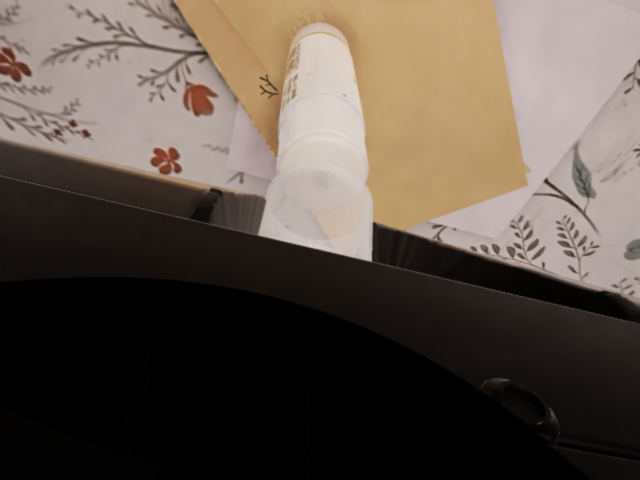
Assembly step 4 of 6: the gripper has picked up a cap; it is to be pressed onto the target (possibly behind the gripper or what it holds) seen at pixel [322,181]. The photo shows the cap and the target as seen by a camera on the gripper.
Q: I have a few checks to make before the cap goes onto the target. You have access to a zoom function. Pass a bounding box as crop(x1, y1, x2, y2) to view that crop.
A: crop(270, 100, 440, 270)
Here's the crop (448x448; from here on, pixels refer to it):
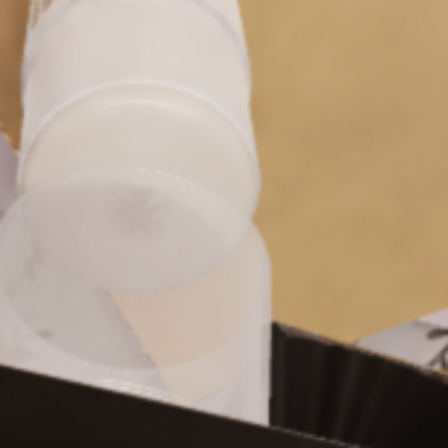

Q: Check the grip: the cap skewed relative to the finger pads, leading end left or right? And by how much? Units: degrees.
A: 0°

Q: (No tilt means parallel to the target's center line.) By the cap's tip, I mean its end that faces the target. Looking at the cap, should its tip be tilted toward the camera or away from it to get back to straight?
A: away

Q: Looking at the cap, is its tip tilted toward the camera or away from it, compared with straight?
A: toward

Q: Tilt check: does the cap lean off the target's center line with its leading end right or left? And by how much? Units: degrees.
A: right, 5°

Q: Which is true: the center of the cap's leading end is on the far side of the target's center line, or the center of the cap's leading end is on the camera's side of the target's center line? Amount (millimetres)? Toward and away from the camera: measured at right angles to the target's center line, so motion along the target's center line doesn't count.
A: far side, 3.7 mm

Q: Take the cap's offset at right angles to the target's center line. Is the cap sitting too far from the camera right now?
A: Yes
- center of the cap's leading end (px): (129, 276)
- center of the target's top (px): (139, 214)
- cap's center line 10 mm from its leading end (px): (120, 354)
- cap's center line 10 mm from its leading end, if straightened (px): (130, 347)
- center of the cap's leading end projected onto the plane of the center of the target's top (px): (129, 246)
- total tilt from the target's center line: 7°
